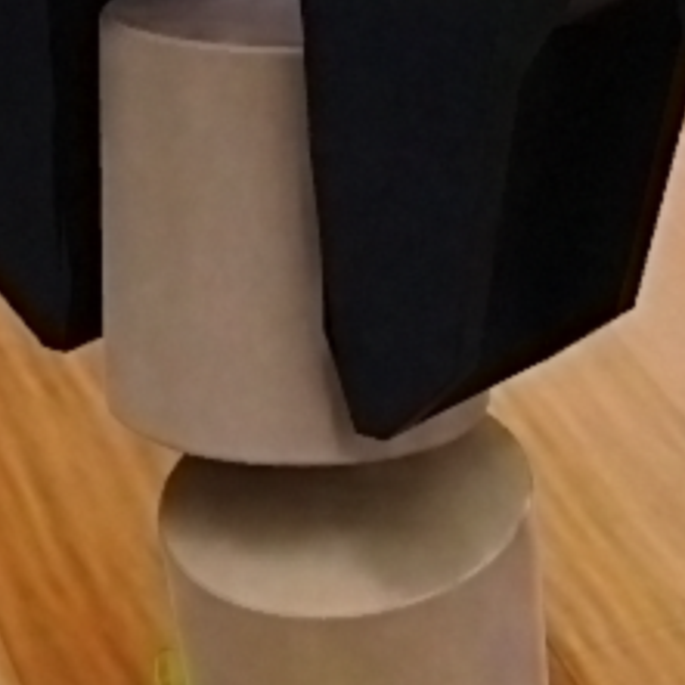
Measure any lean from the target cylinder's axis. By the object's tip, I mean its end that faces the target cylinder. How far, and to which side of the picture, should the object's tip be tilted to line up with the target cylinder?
8° to the right

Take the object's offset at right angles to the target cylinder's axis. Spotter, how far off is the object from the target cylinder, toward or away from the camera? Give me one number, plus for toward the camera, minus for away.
-5.5 mm

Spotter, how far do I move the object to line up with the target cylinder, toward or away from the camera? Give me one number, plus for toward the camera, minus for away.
+5.5 mm

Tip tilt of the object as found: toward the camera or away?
As found, the tip is tilted 17° toward the camera.

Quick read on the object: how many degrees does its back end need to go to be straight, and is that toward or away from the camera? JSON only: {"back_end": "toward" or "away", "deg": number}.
{"back_end": "toward", "deg": 17}

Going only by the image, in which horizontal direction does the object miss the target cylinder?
Leftward

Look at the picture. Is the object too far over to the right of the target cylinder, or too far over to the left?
left
